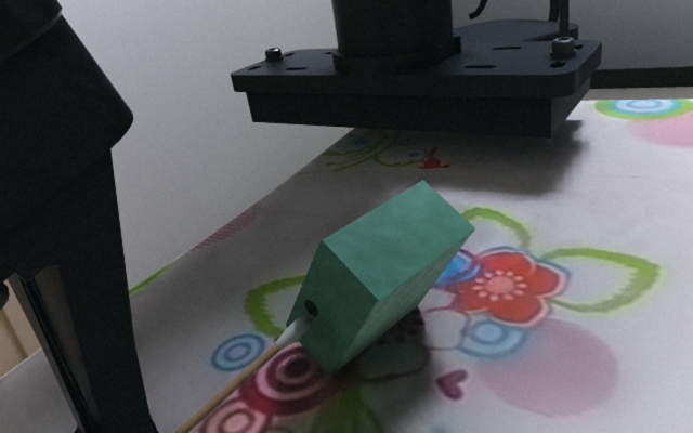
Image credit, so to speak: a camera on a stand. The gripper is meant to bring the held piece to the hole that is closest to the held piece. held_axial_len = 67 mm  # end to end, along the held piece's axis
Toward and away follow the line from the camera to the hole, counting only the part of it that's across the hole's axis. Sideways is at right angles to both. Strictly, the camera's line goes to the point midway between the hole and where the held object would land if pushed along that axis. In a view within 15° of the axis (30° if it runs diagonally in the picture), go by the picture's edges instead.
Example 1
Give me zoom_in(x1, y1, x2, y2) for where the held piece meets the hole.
zoom_in(200, 290, 330, 420)
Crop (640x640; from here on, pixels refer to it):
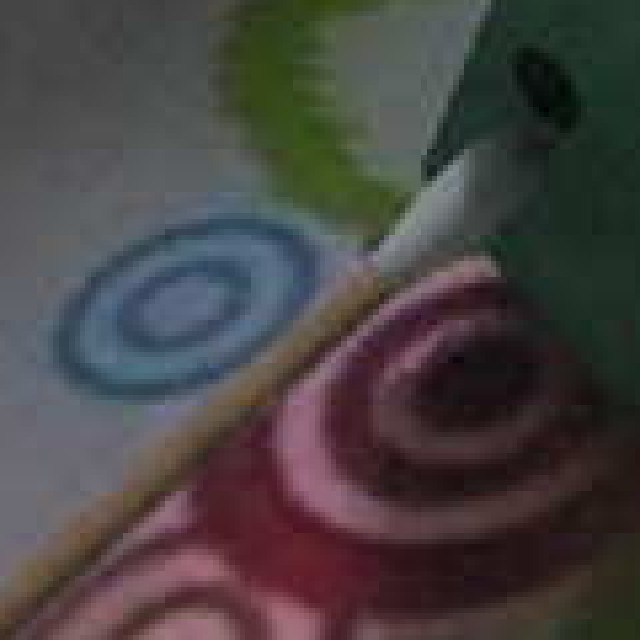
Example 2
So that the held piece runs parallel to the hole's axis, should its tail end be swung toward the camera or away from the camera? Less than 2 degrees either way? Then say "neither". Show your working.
If it were straight, the held piece would be seen about 62° from end-on
It's seen about 66° from end-on
Its tail end leans 66 - 62 = 4° away from the camera, so its leading end points toward the camera
=> toward
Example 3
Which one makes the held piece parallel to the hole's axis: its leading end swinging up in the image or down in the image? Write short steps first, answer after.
Leading end at (543, 134)
30 mm back along its center line: (102, 528)
If it were straight, that would be at (72, 465)
The difference has a component of 70.0 px down in the image
At about 21.55 px/mm, that's 70.0 / 21.55 = 3.2 mm
Its tail end leans asin(3.2 / 30) = 6° that way, so its leading end points up in the image
=> down
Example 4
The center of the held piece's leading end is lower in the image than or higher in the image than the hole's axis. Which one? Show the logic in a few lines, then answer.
Leading end at (543, 134), hole at (547, 90)
Gap along the axis ≈ 0.7 mm
Pushed straight in, it lands at (553, 127)
Its miss has a component of 33.9 px down in the image
Scale that way ≈ 18.99 px/mm
Offset = 33.9 / 18.99 = 1.8 mm
=> lower
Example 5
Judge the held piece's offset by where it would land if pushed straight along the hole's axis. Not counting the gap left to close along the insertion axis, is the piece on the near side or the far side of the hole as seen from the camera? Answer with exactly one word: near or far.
far
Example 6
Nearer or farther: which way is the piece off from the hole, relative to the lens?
Farther
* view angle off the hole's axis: 61 degrees
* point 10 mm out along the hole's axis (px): (402, 189)
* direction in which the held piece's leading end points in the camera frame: [0.66, -0.52, 0.55]
